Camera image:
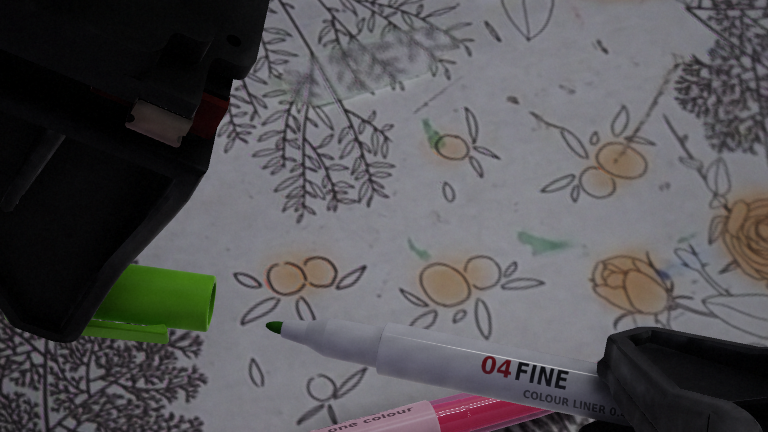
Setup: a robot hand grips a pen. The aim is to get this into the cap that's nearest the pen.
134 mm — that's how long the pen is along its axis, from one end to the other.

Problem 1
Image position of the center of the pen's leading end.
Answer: (265, 324)

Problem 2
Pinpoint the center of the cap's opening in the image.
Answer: (211, 303)

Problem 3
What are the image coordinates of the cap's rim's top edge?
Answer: (214, 282)

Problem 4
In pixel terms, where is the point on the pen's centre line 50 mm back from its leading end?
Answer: (519, 375)

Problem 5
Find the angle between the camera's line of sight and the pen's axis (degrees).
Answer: 75 deg

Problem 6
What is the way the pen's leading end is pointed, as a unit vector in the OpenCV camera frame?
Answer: [-0.96, -0.18, 0.22]

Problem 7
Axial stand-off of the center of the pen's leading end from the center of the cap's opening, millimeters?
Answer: 11.4 mm

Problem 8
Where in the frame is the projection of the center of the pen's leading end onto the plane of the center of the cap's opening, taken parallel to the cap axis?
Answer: (207, 317)

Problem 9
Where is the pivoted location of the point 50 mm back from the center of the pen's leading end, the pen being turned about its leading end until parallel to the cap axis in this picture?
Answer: (524, 359)

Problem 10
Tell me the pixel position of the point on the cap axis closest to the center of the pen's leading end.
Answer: (269, 311)

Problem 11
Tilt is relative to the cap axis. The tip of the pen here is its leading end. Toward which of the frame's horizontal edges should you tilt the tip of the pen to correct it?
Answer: Toward the bottom edge

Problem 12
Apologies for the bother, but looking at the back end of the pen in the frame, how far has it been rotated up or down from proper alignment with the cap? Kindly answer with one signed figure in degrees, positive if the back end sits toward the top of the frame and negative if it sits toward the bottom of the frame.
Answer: -4°

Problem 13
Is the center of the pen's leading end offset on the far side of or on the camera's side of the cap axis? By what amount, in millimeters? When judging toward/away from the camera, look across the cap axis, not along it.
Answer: Hard to tell from this view: probably between 13.0 mm to the camera's side and 3.0 mm to the camera's side. I'd look again from closer, or from another side.

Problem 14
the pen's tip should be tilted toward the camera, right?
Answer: yes

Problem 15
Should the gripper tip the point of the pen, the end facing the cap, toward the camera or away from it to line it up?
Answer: Toward the camera
